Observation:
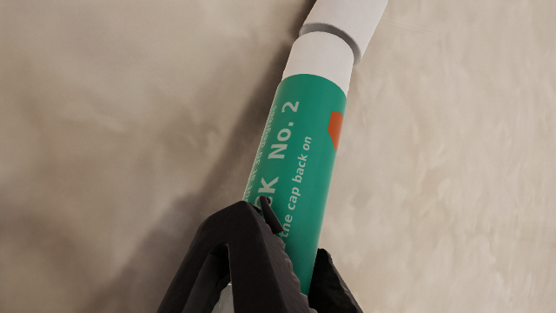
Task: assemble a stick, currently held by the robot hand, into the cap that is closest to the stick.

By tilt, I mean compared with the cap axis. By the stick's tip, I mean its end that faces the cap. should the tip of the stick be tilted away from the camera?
no
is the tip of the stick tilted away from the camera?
yes
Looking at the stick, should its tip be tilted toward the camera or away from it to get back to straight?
toward
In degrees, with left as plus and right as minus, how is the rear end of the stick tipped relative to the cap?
-9.9°
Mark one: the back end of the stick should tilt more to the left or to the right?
left
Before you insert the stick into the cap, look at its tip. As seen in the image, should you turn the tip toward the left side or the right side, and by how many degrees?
The right side, 9.9 degrees
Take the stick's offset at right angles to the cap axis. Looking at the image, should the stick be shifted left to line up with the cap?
No
